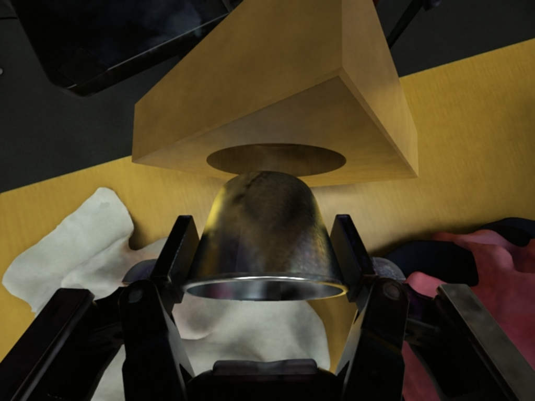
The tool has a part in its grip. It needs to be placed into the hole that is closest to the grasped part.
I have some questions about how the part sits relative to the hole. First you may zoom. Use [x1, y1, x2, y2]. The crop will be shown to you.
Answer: [180, 90, 430, 340]
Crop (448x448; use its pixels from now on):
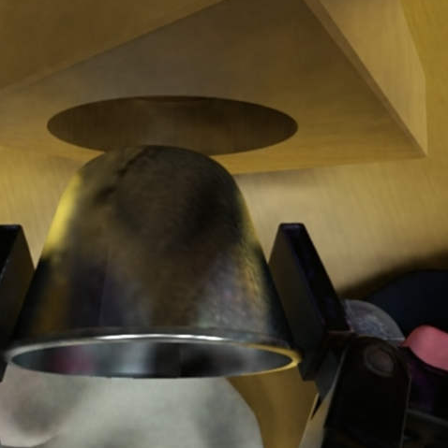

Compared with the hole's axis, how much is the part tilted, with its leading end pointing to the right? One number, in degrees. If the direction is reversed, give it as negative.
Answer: -0.9

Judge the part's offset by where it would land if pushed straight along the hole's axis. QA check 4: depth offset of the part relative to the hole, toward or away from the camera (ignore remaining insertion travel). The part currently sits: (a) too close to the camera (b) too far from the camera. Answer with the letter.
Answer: b

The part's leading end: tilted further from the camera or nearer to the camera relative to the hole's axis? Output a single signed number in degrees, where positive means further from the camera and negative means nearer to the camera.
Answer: 26.8

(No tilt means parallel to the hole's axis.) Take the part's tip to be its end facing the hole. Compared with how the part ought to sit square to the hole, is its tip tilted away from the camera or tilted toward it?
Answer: Away from the camera
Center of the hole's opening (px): (170, 136)
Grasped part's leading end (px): (153, 193)
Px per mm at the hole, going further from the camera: 0.8
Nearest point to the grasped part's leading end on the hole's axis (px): (170, 185)
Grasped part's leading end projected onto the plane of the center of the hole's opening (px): (153, 152)
